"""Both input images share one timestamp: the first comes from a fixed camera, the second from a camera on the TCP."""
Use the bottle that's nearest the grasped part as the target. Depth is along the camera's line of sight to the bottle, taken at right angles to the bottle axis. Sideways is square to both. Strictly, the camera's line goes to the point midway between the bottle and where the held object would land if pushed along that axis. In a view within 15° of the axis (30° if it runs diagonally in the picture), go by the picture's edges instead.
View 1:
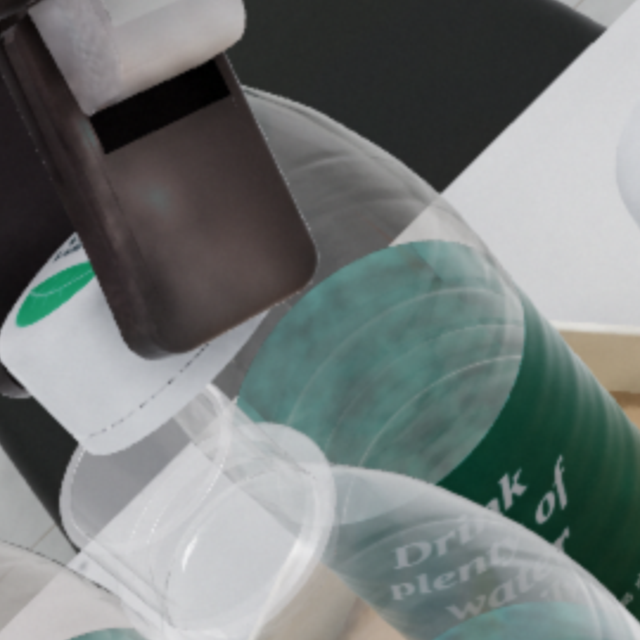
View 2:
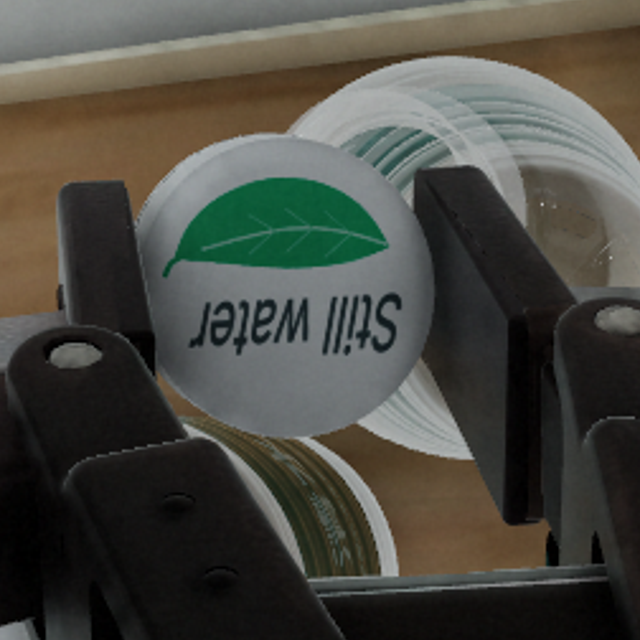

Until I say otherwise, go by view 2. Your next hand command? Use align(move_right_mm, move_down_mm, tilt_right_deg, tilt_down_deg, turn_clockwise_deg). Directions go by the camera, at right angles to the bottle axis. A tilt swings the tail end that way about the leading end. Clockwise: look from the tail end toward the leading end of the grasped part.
align(9.9, -10.5, -21, -8, 0)
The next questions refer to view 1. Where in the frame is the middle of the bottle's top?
(143,463)
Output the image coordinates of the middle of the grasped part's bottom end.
(188,349)
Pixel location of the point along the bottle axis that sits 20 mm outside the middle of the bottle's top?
(41,372)
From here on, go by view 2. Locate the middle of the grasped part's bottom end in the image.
(268,278)
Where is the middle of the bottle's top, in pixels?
(369,194)
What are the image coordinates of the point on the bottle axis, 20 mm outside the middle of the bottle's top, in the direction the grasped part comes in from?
(334,170)
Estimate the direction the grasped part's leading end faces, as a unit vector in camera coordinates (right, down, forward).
[0.00, 0.12, 0.99]
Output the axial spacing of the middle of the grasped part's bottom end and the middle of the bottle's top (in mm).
11 mm
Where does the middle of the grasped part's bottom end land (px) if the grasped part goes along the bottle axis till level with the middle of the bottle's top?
(290,286)
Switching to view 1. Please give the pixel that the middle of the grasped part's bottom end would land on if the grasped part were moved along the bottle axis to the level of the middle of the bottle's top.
(241,400)
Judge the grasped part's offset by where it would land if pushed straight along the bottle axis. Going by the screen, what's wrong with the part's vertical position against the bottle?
It's high
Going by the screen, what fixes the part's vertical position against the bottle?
Bring it lower
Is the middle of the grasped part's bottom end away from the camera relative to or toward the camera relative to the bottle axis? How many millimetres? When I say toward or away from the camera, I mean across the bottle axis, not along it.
Toward, 5 mm
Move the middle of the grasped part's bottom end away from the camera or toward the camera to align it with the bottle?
Away
